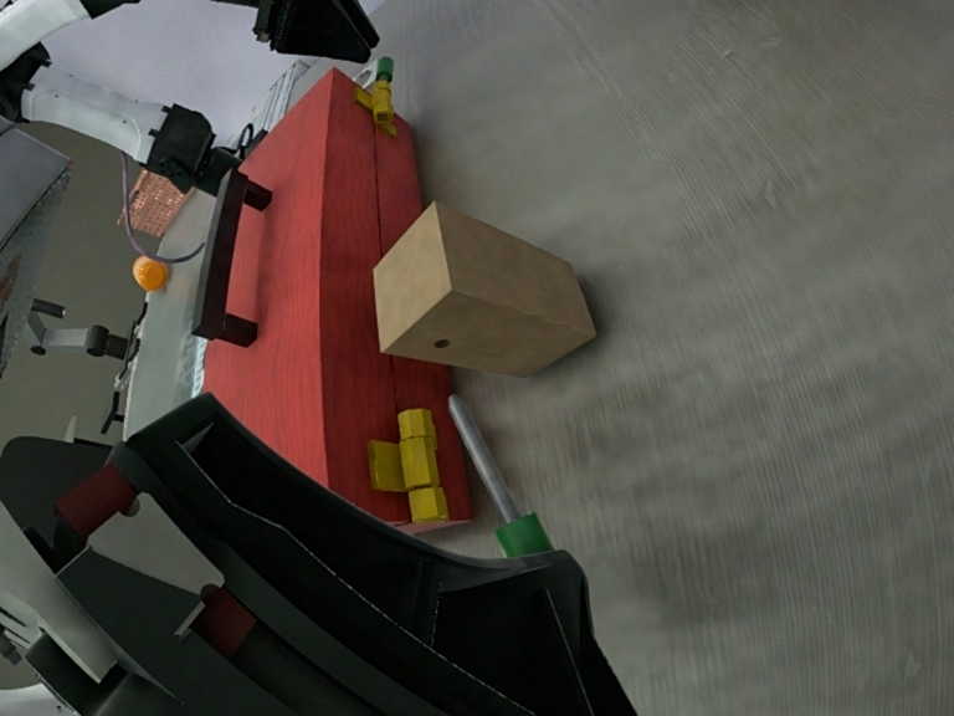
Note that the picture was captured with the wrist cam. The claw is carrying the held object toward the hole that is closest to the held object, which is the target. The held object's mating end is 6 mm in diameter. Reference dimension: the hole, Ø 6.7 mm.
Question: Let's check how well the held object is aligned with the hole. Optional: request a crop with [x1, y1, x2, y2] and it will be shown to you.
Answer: [370, 300, 560, 490]
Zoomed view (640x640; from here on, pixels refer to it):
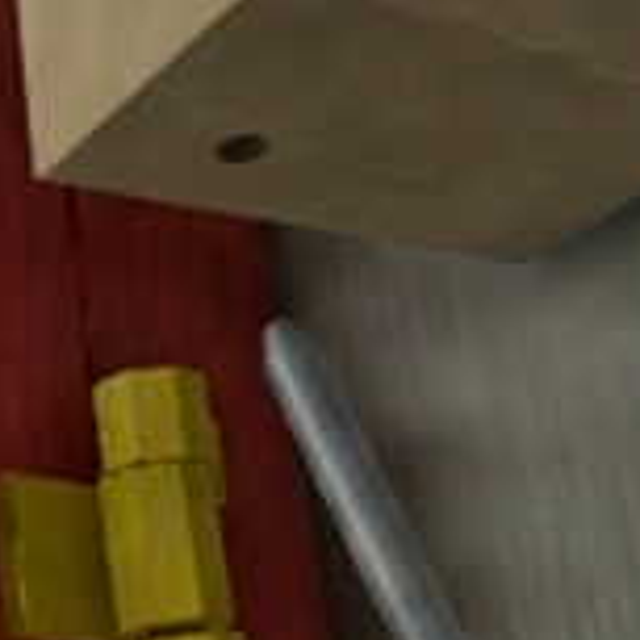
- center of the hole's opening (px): [243, 148]
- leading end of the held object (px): [275, 325]
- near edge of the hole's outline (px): [240, 134]
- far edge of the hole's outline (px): [245, 162]
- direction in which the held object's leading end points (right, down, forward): [-0.42, -0.81, 0.41]
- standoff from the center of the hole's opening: 23.3 mm
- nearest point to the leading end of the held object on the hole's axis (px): [277, 340]
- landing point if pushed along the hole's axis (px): [241, 130]
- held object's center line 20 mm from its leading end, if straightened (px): [309, 511]

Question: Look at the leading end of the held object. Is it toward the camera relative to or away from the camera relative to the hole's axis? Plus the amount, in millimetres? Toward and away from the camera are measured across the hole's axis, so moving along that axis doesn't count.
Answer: 4.4 mm toward

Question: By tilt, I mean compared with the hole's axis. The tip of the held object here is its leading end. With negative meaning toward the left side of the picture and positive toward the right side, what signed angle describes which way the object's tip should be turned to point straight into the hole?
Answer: +14°

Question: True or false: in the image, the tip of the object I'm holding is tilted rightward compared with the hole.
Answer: False
